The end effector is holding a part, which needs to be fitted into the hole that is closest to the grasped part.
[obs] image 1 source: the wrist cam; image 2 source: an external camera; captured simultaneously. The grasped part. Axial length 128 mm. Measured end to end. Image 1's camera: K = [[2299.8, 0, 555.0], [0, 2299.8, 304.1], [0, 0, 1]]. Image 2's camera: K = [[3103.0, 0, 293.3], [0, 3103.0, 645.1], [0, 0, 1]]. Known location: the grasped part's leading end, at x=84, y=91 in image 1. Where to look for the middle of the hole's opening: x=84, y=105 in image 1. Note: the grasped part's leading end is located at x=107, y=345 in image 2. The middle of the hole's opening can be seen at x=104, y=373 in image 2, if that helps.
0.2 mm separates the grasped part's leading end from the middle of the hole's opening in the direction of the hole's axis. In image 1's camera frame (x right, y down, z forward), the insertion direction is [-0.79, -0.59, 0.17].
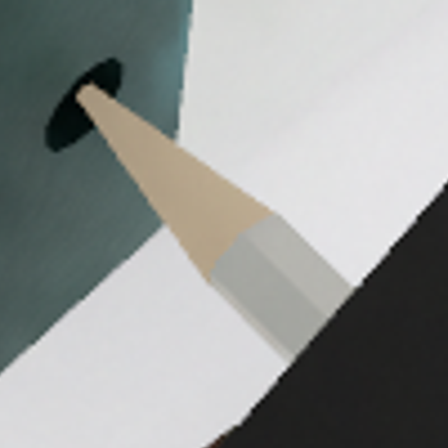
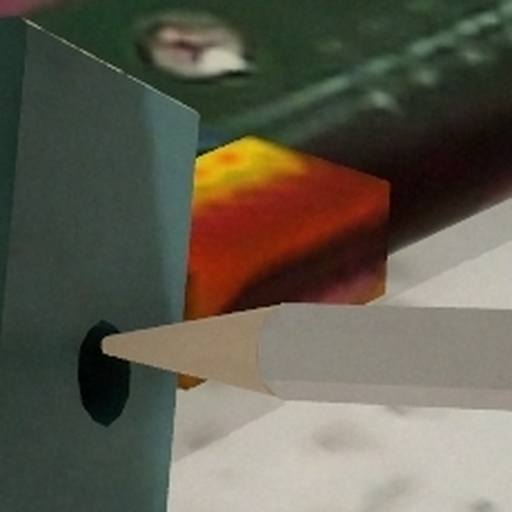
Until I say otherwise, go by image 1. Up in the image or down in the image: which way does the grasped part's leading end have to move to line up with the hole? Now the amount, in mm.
Down, 0.7 mm

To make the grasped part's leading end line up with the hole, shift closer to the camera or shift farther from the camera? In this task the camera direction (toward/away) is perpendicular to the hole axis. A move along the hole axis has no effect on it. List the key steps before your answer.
Image 1: leading end at x=84, y=91, hole at x=84, y=105
Image 2: leading end at x=107, y=345, hole at x=104, y=373
Let g be the gap along the axis, d the offset away from image 1's camera, and s the offset downward in image 1
s ≈ -0.7 mm
In image 1 it looks -0.5 mm out along the axis: 0.93 g + 0.37 d = -0.5
In image 2 it looks -1.8 mm across the axis (down is positive): 0.95 d + 0.31 s = -1.8
Solving: g = 0.1 mm, d = -1.7 mm
Final answer: Farther

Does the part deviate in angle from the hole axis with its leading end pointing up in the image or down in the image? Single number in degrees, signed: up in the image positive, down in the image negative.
7
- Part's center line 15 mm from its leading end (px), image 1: x=256, y=261
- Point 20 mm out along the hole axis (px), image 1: x=339, y=300
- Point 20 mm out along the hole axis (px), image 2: x=376, y=372
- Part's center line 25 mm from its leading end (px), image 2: x=429, y=357
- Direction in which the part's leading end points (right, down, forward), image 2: [-0.83, -0.08, 0.55]
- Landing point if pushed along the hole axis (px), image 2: x=105, y=345
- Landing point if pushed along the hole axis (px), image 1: x=82, y=89
